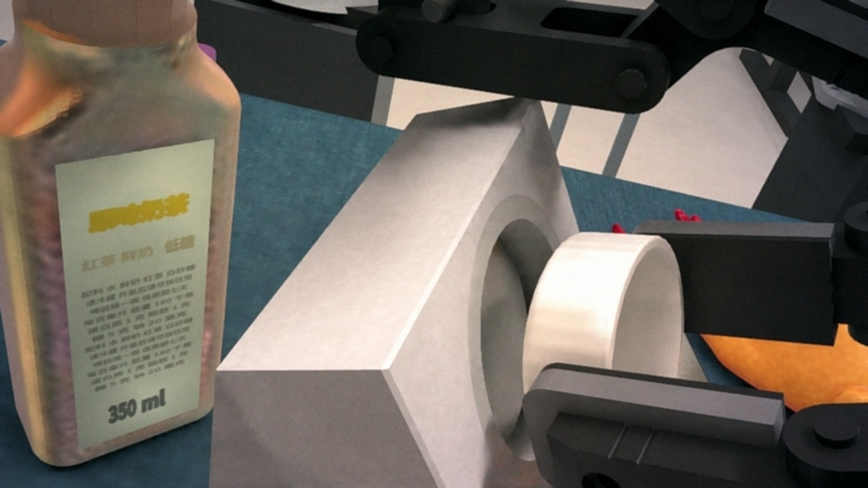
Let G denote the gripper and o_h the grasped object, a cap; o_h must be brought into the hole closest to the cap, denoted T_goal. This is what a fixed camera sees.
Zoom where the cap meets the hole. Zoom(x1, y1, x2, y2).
zoom(230, 38, 680, 488)
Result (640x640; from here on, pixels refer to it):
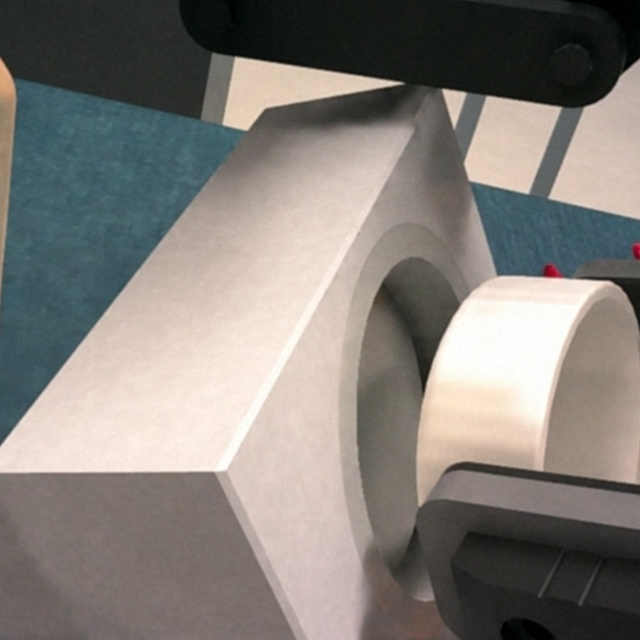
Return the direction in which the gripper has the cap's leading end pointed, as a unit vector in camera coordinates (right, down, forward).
[-0.83, -0.08, 0.55]
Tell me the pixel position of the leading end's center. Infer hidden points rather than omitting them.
(482, 427)
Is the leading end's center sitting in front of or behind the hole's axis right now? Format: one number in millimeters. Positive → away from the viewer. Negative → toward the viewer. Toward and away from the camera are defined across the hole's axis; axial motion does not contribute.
4
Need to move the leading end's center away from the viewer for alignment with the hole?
No
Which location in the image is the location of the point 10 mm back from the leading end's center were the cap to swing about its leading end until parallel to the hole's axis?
(557, 425)
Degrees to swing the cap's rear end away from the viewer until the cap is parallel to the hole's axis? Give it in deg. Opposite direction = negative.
4
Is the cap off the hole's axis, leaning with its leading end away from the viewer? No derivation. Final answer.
Yes
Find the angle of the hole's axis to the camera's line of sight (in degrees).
69
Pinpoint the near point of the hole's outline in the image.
(356, 427)
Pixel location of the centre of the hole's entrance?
(428, 425)
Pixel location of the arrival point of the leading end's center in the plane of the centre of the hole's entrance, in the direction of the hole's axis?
(440, 428)
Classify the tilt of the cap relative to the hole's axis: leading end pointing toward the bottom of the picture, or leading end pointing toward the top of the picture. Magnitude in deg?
9 degrees up
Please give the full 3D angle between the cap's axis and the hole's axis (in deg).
10
